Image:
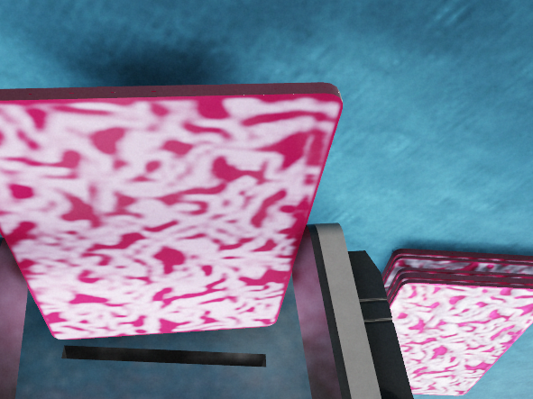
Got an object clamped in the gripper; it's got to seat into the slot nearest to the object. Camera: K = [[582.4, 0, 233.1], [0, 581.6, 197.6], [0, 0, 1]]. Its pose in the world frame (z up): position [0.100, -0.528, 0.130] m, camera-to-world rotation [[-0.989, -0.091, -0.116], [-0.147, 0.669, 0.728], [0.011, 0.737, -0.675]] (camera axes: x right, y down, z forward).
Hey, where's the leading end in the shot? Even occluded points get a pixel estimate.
(167, 329)
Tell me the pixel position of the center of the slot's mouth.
(165, 356)
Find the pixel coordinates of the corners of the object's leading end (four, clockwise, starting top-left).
(58, 331), (271, 318), (272, 326), (57, 340)
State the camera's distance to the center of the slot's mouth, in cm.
18.1 cm
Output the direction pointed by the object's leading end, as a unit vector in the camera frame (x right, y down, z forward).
[-0.06, 0.57, 0.82]
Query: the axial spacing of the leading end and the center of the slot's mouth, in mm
21.3 mm
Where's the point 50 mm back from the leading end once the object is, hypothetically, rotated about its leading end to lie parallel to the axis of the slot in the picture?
(173, 205)
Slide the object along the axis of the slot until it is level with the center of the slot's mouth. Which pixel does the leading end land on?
(165, 365)
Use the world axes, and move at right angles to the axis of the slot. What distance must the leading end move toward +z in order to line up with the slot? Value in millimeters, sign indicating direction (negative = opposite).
-3.0
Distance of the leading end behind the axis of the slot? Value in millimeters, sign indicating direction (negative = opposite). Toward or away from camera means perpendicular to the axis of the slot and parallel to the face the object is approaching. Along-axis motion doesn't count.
-3.0
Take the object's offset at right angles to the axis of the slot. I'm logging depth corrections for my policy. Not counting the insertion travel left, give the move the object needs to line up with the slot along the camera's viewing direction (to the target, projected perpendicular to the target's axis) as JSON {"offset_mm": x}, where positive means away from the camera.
{"offset_mm": 3.0}
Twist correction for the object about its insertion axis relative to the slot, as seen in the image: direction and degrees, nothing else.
clockwise 5°
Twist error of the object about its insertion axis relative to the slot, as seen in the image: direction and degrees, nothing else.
counterclockwise 5°
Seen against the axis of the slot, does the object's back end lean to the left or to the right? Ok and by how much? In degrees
Left, 3 degrees
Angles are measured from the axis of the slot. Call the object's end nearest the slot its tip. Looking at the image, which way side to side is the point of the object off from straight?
Right
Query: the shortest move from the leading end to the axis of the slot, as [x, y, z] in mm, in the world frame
[-0.1, 0.0, -3.0]
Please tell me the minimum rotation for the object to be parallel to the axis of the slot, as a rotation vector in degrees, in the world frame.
[8, 0, -3]
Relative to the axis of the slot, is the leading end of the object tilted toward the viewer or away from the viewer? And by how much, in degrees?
Away, 8 degrees
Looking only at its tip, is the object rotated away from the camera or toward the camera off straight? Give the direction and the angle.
Away from the camera, 8°
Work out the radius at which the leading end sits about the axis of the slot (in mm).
3.0 mm
